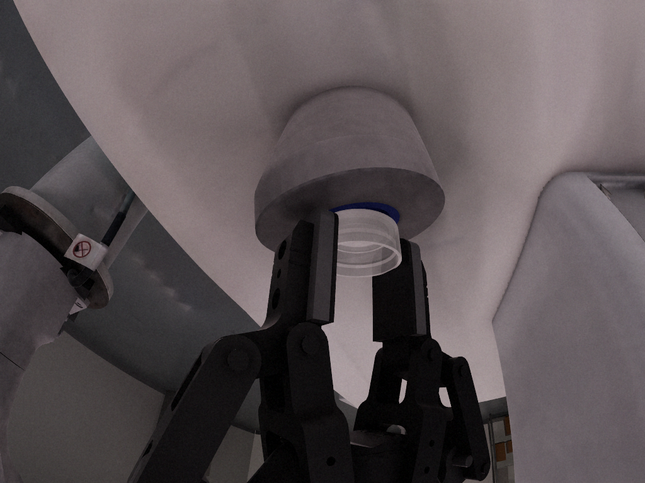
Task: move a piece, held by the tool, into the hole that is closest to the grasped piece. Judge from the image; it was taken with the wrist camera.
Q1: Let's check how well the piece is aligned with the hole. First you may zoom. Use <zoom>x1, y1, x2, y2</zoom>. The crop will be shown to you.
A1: <zoom>270, 130, 430, 290</zoom>
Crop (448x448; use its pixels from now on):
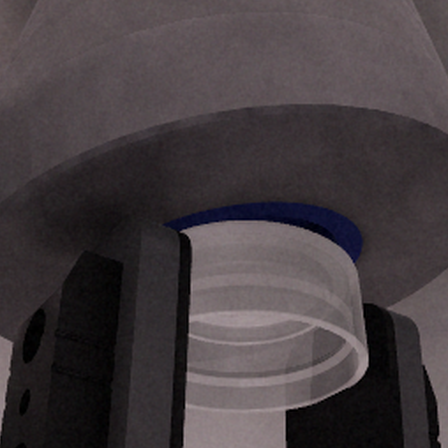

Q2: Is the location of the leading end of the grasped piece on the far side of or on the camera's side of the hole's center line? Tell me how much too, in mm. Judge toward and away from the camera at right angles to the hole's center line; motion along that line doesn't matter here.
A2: Camera's side, 7.2 mm

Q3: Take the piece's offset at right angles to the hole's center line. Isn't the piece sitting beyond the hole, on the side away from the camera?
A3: No

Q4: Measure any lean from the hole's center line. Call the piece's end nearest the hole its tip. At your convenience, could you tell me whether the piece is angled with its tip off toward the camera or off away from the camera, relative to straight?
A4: Away

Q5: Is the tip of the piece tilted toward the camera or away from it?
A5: away

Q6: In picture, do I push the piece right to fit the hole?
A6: No

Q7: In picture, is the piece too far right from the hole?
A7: Yes

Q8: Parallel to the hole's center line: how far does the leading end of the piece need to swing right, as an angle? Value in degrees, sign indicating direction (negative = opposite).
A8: -9

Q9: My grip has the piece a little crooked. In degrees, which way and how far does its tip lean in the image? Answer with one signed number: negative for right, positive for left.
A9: -9°
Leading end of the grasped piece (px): (243,281)
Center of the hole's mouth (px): (231,271)
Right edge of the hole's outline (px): (339,250)
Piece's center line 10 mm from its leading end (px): (244,348)
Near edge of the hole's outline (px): (220,220)
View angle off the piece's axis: 60 deg
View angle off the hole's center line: 66 deg
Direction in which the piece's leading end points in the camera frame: [0.04, -0.89, 0.46]
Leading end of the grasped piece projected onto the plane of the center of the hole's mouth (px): (236,249)
